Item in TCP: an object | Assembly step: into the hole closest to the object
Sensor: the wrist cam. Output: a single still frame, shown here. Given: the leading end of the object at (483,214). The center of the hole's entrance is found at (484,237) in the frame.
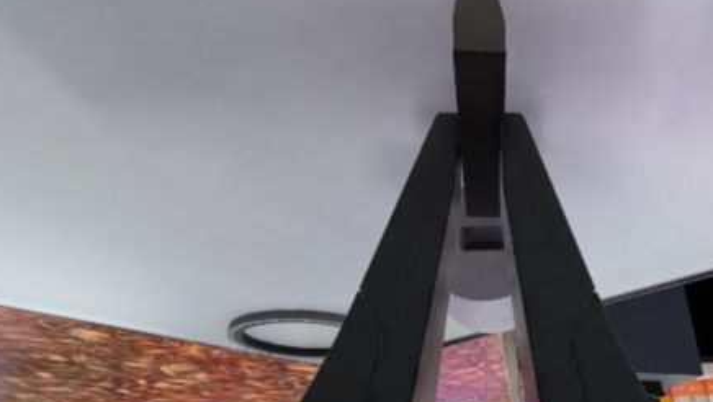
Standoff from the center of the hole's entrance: 0.0239 m
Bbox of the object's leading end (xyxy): [465, 210, 501, 218]
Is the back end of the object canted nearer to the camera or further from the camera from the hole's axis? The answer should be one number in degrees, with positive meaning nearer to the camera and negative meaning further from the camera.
+1
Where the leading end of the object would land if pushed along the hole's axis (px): (489,252)
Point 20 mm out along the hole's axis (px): (478,205)
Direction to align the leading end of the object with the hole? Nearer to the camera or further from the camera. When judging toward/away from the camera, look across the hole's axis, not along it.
Further
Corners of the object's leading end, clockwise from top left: (466,210), (501,212), (500,218), (465,217)
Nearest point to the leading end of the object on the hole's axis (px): (477,198)
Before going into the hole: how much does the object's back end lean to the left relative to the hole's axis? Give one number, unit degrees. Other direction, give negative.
-4
